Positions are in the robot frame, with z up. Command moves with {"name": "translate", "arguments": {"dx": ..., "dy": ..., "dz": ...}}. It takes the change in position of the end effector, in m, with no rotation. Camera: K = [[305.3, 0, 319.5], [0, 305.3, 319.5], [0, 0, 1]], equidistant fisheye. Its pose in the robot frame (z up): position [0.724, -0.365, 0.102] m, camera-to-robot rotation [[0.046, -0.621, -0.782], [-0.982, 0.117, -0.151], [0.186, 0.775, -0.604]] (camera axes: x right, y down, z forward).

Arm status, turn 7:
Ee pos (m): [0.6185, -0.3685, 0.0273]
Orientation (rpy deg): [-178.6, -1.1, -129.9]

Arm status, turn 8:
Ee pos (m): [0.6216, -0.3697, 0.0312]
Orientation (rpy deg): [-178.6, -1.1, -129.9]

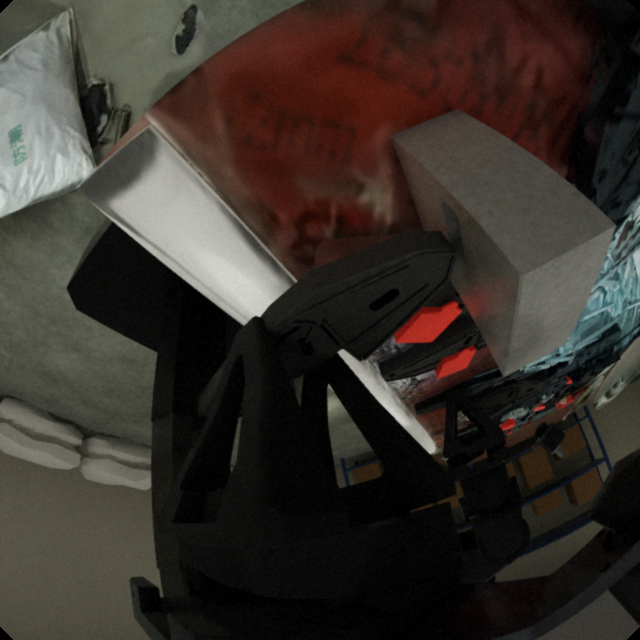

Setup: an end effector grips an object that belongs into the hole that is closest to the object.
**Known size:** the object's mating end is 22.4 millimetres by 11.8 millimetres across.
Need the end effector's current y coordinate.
-0.3697 m
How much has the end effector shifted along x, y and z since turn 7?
[0.0031, -0.0012, 0.0039]
